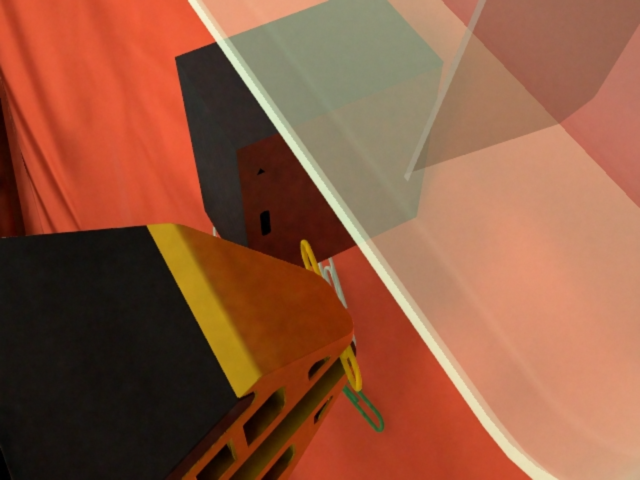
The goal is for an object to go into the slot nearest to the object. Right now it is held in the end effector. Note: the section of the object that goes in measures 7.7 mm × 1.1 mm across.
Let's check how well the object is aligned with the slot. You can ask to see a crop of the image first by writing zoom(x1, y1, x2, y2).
zoom(240, 170, 350, 280)
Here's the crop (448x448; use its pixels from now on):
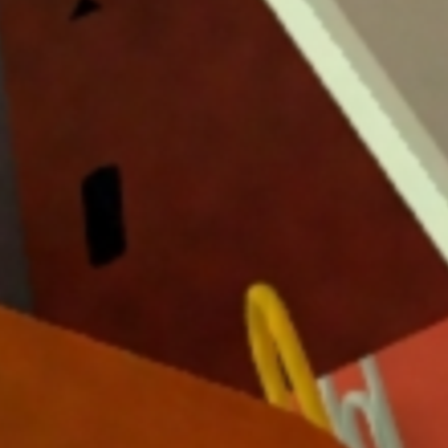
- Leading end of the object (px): (253, 296)
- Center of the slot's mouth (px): (104, 216)
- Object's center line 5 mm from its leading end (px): (284, 372)
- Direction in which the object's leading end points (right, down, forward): [-0.33, -0.79, 0.52]
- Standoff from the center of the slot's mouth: 8.4 mm
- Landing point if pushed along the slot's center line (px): (178, 182)
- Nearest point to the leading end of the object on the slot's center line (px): (177, 331)
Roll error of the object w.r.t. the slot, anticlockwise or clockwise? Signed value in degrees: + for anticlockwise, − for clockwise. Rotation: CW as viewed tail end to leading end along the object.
-1
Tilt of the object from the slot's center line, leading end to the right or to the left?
Right
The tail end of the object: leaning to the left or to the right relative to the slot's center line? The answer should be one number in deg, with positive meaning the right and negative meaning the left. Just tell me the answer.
-10
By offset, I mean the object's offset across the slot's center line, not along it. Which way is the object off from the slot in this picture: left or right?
right
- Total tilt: 10°
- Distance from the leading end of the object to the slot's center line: 4.5 mm
